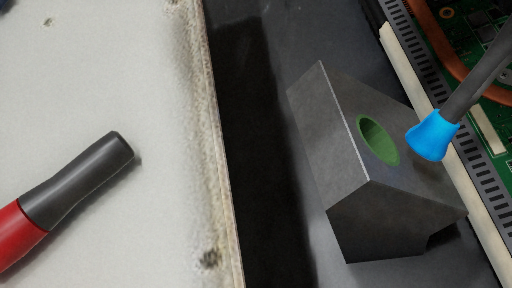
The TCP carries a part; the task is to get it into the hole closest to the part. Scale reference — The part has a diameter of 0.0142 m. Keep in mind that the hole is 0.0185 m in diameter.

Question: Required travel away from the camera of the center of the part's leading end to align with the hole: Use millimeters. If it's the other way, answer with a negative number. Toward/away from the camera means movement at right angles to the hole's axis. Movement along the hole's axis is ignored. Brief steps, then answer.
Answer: Leading end at (421,148), hole at (378,139)
Gap along the axis ≈ 8.3 mm
Pushed straight in, it lands at (401,162)
Its miss has a component of 4.8 px farther from the camera
Scale that way ≈ 1.08 px/mm
Offset = 4.8 / 1.08 = 4.4 mm
Answer: -4.4
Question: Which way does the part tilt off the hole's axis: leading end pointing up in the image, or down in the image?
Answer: Down
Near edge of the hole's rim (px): (369,145)
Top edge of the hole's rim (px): (361,117)
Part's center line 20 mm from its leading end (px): (460,101)
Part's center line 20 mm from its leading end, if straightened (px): (473,113)
